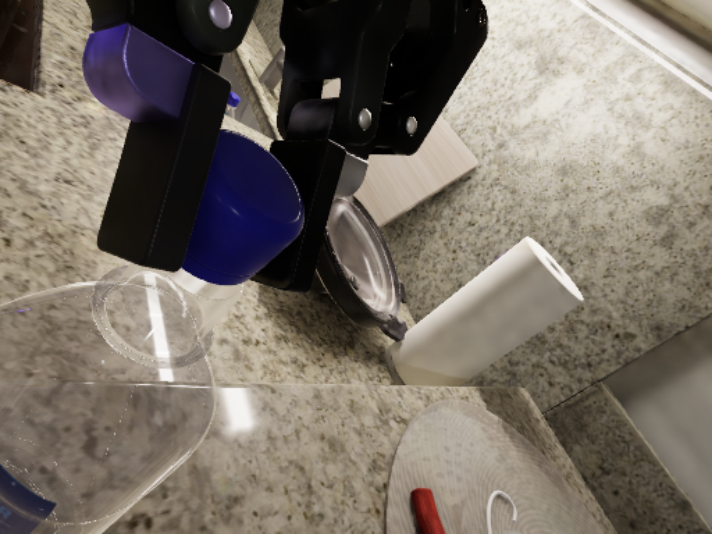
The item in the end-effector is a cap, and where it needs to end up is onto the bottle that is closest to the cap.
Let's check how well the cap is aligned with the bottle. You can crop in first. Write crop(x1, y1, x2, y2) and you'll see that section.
crop(60, 80, 290, 310)
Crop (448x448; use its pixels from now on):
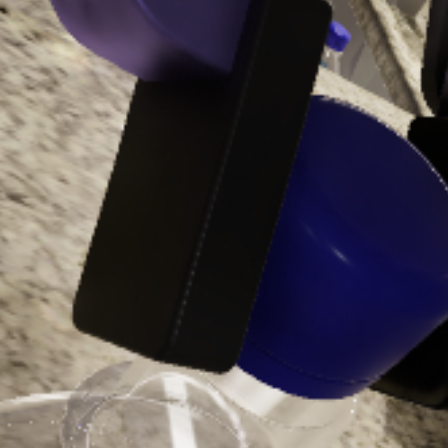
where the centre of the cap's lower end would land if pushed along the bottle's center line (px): (245, 338)
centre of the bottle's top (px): (272, 356)
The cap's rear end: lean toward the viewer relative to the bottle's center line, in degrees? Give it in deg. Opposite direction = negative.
+5
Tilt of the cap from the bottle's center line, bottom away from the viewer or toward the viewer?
away
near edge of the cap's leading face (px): (223, 358)
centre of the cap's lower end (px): (283, 291)
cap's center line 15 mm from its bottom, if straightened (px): (355, 202)
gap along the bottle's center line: 8.7 mm
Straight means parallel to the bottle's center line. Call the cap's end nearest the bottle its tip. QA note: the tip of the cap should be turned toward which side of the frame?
Right
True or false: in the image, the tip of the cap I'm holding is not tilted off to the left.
False
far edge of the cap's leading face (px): (331, 237)
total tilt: 8 degrees
